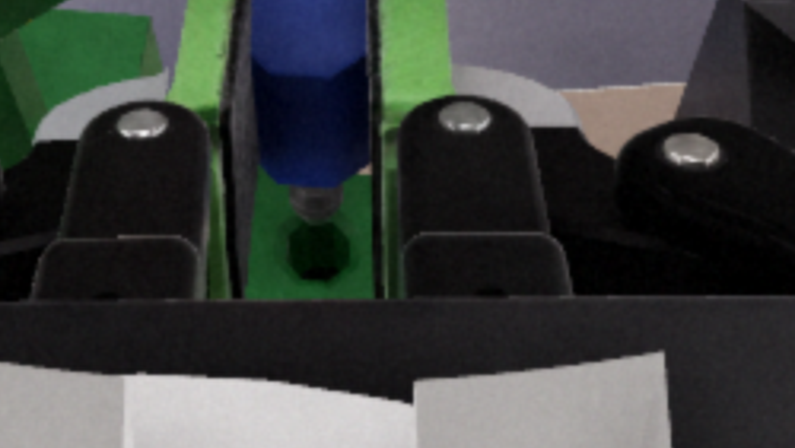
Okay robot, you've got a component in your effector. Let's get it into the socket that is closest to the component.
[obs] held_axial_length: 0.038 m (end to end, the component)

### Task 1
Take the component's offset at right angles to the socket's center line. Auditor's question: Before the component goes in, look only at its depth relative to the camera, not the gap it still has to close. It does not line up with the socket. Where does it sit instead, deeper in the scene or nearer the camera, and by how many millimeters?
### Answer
Nearer the camera, 2.8 mm
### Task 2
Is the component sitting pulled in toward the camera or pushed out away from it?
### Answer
Pulled in toward the camera, 2.8 mm.
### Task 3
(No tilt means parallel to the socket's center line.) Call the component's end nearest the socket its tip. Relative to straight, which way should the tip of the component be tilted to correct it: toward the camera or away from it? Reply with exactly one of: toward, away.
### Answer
away
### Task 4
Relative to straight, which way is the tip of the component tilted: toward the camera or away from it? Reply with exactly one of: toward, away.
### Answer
toward
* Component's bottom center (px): (316, 214)
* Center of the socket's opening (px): (317, 246)
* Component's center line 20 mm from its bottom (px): (312, 120)
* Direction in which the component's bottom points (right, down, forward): [0.06, 0.68, 0.73]
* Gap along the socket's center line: 16.4 mm
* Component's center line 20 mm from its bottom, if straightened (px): (311, 142)
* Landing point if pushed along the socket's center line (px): (320, 265)
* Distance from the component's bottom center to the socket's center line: 2.9 mm
